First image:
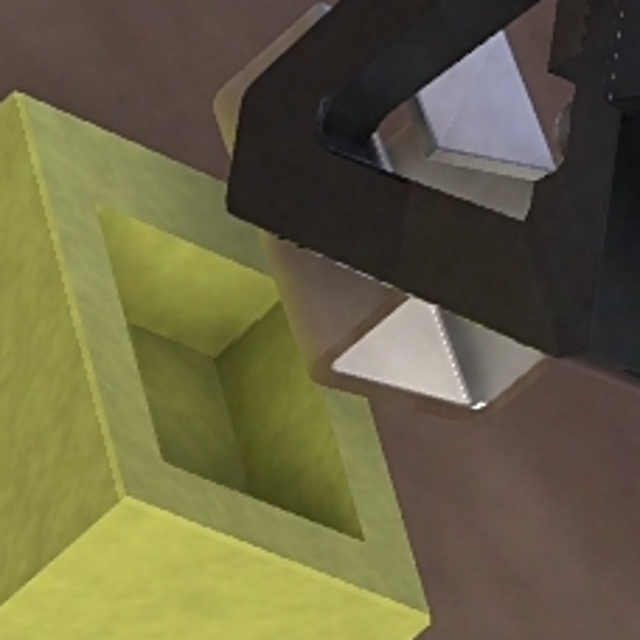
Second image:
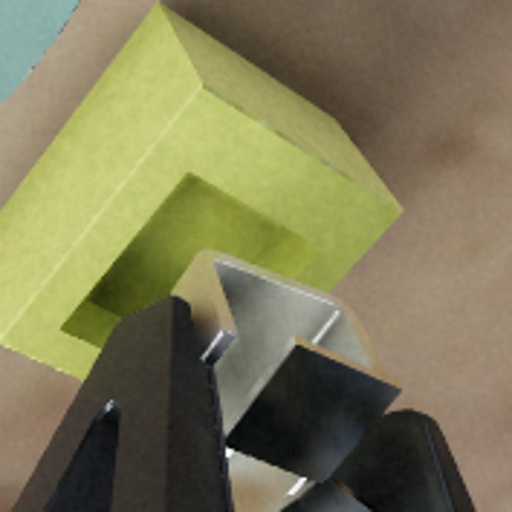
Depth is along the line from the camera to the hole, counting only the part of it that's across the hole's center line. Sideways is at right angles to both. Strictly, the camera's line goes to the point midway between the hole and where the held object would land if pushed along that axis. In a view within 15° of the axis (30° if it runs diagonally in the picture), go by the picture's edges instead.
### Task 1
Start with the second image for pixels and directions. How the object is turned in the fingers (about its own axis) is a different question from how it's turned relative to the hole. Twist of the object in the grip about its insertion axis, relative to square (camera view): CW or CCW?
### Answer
CCW
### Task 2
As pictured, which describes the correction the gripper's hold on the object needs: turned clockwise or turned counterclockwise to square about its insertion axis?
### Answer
It needs to be turned clockwise.
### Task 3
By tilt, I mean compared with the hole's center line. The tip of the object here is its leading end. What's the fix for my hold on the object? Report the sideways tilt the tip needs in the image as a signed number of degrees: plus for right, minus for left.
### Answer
-2°
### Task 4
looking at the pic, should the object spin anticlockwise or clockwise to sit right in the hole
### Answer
clockwise
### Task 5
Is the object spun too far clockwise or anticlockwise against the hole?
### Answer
anticlockwise
